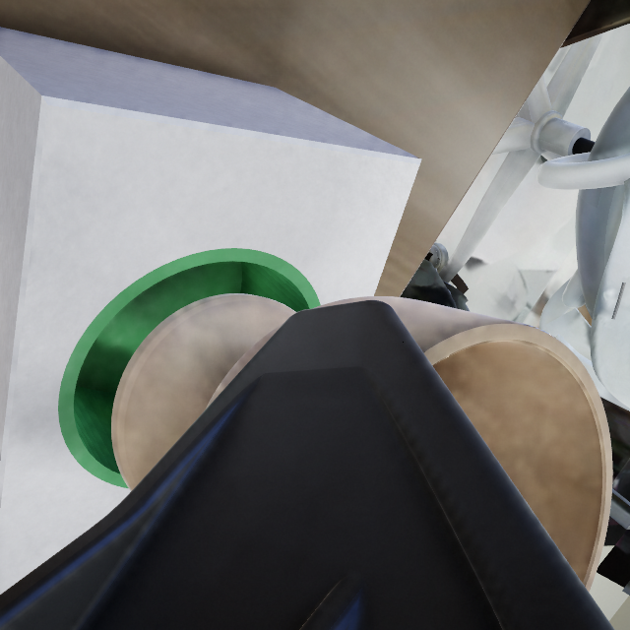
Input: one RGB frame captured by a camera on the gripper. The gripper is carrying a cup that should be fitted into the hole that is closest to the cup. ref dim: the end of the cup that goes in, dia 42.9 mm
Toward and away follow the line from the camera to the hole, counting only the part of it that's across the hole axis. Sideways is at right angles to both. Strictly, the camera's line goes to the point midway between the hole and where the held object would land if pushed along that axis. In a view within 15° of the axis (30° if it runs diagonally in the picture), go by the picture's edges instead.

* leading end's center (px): (229, 410)
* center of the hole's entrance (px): (205, 377)
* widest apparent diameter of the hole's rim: 265 px
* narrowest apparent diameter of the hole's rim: 187 px
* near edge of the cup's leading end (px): (151, 328)
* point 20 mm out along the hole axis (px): (259, 445)
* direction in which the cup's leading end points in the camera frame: [-0.56, -0.12, 0.82]
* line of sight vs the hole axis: 44 degrees
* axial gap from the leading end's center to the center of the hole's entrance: 9.9 mm
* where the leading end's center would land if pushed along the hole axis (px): (204, 379)

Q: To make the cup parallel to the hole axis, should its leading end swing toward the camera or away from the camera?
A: toward

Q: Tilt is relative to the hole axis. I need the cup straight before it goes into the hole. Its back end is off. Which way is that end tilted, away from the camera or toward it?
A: Toward the camera.
